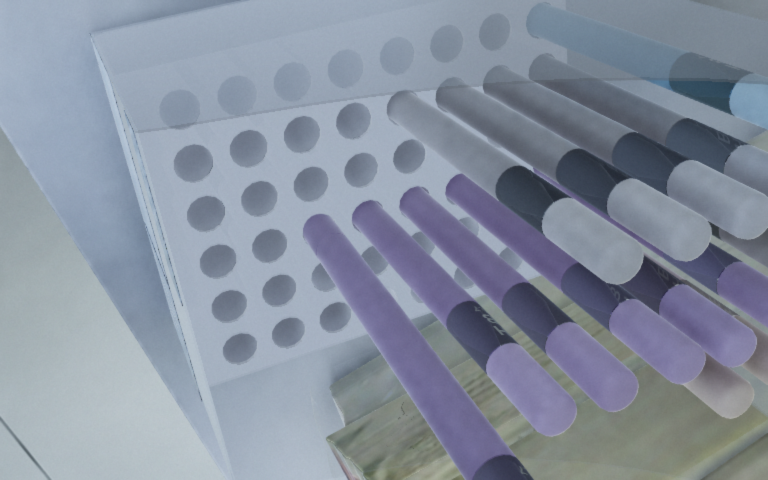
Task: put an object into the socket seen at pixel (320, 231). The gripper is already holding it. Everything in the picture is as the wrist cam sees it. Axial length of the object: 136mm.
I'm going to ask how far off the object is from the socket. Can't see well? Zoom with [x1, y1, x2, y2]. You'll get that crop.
[200, 140, 350, 290]
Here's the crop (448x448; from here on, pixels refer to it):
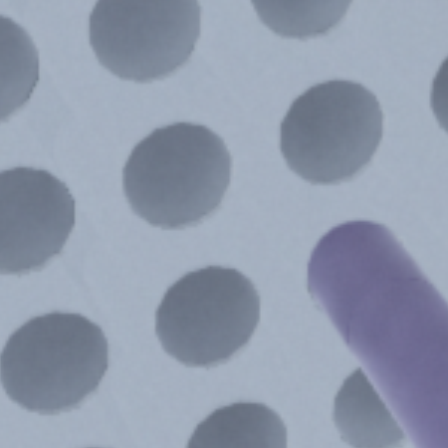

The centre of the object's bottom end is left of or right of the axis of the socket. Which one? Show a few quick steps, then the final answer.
Leading end at [351, 261], socket at [359, 273]
Gap along the axis ≈ 8.7 mm
Pushed straight in, it lands at [320, 221]
Its miss has a component of 36.9 px left
Scale that way ≈ 11.1 px/mm
Offset = 36.9 / 11.1 = 3.3 mm
Answer: Left

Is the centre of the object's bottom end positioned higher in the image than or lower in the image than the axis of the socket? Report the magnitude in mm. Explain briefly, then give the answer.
Leading end at [351, 261], socket at [359, 273]
Gap along the axis ≈ 8.7 mm
Pushed straight in, it lands at [320, 221]
Its miss has a component of 57.4 px up in the image
Scale that way ≈ 10.44 px/mm
Offset = 57.4 / 10.44 = 5.5 mm
Answer: Higher, 5.5 mm

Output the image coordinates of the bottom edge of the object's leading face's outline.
[353, 307]

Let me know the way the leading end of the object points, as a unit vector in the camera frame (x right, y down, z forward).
[-0.35, -0.41, 0.84]

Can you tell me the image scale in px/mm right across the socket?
11.0

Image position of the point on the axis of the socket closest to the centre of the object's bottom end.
[391, 313]

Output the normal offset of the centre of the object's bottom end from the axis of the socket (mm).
6.4 mm
